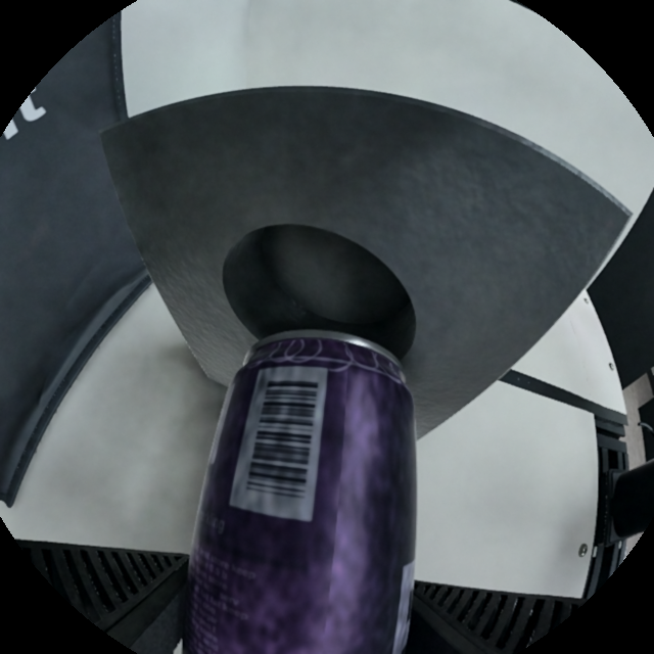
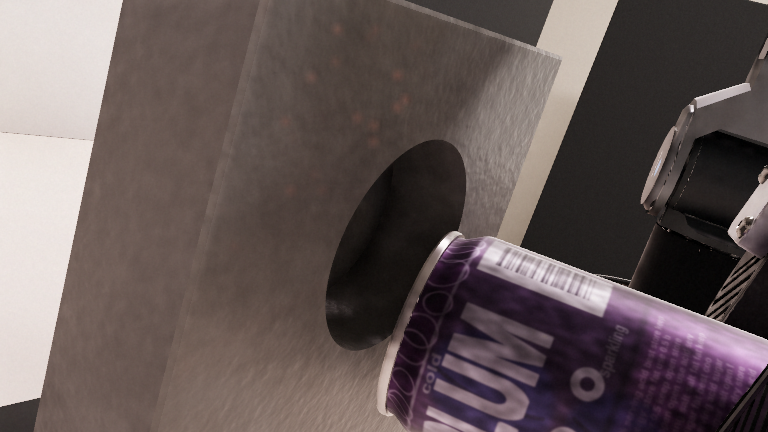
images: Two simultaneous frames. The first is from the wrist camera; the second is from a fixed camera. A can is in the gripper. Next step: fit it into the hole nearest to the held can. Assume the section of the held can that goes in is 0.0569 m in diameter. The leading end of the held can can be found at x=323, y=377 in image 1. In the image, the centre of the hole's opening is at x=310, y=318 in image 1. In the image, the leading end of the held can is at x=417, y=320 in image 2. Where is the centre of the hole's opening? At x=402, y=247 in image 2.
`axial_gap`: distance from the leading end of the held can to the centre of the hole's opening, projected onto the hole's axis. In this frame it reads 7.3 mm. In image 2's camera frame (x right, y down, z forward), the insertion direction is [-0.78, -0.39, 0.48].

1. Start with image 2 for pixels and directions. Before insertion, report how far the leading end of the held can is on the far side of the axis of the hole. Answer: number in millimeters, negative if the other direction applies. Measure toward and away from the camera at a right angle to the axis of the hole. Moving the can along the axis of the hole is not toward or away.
14

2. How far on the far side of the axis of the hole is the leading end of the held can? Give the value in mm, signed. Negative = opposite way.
14

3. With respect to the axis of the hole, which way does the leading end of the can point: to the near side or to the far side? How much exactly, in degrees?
near side, 12°

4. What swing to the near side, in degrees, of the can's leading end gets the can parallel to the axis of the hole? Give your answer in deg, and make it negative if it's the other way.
-12

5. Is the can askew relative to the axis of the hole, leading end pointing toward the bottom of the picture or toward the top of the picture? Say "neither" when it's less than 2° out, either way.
down

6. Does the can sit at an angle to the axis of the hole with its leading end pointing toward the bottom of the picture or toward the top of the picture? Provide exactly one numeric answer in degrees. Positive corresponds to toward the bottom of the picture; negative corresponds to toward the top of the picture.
6
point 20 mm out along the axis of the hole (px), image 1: x=282, y=375
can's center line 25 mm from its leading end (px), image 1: x=315, y=451
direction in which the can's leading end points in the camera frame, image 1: [0.09, -0.76, 0.64]
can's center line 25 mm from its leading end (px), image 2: x=503, y=356
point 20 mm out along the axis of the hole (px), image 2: x=466, y=281
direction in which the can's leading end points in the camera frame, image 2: [-0.89, -0.34, 0.29]
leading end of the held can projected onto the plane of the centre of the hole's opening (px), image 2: x=395, y=307
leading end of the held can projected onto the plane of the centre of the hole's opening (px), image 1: x=330, y=359

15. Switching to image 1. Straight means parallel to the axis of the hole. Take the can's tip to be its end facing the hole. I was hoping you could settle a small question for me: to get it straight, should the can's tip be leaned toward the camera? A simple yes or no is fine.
Yes
